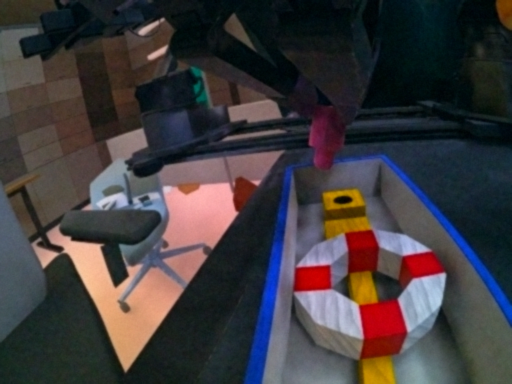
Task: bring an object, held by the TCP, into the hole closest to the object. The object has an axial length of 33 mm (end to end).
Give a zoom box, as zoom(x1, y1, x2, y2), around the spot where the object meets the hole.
zoom(250, 100, 390, 240)
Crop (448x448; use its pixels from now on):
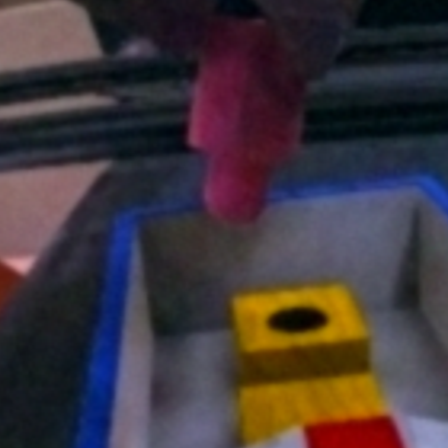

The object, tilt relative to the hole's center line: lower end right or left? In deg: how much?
15° left

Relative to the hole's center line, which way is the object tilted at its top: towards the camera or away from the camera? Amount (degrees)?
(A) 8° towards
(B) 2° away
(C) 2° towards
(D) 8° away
D

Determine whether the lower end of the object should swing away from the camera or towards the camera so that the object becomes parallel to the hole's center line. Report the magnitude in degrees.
8° away
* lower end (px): [231, 218]
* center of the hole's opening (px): [297, 315]
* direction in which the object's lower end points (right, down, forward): [-0.10, 0.94, 0.31]
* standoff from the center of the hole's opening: 19.2 mm
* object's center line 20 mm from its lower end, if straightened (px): [217, 102]
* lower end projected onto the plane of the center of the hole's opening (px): [241, 320]
